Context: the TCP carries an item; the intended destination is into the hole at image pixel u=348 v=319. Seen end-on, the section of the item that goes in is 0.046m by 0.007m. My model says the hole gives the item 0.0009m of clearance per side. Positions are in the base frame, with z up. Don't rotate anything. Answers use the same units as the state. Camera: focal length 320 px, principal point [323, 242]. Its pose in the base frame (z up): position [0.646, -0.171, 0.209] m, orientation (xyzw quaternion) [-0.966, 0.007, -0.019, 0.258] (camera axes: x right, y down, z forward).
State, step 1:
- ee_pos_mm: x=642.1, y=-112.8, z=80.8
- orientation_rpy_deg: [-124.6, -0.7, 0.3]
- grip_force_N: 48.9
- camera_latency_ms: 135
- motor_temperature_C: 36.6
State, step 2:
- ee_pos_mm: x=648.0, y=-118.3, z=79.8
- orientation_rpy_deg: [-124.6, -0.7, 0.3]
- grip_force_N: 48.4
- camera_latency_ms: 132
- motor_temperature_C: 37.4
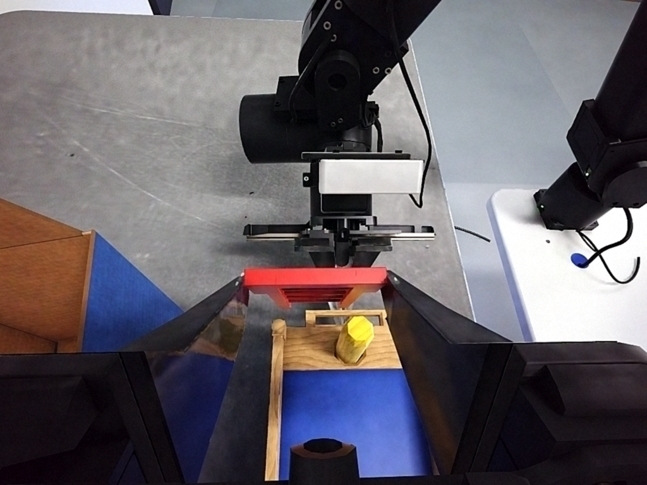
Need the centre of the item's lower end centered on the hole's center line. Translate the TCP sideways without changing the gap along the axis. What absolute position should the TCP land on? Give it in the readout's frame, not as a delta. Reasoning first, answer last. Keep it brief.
Now at x=648.0, y=-118.3, z=79.8
Move by x=24.7, y=-8.0, z=0.0
x: 648.0 + 24.7 = 672.7
y: -118.3 - 8.0 = -126.3
z: 79.8 + 0.0 = 79.8
So: x=672.7, y=-126.3, z=79.8
